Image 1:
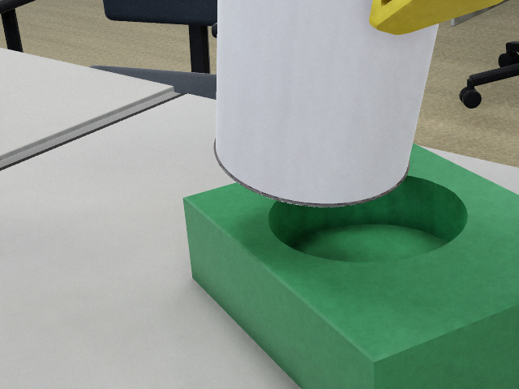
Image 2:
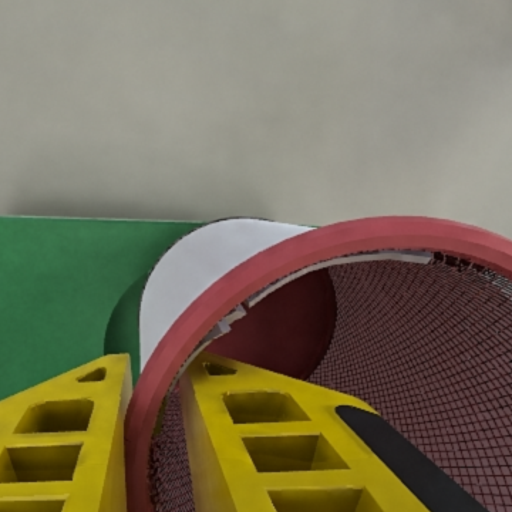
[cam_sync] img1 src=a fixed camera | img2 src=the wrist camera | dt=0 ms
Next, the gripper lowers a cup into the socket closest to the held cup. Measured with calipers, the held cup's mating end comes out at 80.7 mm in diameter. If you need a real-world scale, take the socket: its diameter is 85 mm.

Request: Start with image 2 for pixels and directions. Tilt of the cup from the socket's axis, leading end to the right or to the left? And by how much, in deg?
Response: 11 deg right

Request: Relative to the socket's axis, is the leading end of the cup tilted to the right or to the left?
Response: right

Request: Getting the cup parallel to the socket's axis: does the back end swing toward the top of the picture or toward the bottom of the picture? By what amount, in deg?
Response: 3 deg up

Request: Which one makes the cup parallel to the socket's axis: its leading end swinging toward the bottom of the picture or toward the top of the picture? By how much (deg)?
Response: 3 deg down

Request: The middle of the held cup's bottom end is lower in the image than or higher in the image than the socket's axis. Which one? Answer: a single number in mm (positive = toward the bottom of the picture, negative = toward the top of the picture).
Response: -21.7

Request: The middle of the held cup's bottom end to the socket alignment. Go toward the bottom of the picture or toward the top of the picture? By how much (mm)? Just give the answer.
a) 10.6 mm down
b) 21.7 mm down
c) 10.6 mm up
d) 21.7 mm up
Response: b
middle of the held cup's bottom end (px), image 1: [311, 154]
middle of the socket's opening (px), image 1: [366, 212]
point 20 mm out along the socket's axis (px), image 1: [365, 170]
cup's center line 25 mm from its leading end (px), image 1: [317, 100]
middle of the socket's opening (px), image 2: [192, 345]
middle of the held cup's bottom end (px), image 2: [237, 316]
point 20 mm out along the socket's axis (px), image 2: [208, 360]
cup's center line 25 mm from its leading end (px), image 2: [255, 337]
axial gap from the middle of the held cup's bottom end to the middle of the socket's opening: 30.5 mm
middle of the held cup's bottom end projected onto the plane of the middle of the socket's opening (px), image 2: [208, 300]
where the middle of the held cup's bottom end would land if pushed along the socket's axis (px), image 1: [314, 221]

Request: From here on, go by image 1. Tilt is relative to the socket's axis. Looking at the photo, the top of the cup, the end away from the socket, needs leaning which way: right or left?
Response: left

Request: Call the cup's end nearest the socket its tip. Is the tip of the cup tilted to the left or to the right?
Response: The tip is tilted to the left.
